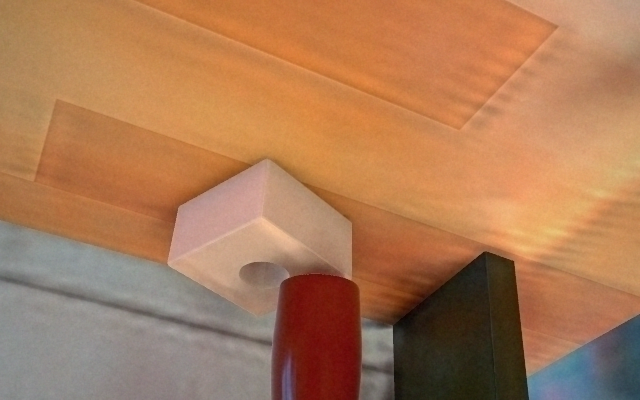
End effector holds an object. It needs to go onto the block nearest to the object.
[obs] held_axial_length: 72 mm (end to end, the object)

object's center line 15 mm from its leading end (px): (316, 357)
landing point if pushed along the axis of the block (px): (320, 266)
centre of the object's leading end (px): (319, 287)
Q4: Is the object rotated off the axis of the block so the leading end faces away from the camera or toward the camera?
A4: toward
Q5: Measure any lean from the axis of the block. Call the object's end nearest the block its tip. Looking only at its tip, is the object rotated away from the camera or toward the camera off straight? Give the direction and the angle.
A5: Toward the camera, 11°
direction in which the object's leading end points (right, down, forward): [0.04, -0.89, 0.46]
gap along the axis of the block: 5 mm
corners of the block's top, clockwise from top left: (164, 265), (261, 217), (353, 281), (258, 318)
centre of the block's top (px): (259, 273)
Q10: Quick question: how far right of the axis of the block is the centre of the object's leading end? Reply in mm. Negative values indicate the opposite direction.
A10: 13
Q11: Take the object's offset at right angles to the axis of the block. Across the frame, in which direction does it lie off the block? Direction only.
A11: right
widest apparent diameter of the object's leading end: 81 px
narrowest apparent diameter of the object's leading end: 28 px
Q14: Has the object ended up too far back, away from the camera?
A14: No
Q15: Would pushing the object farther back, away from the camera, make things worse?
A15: No
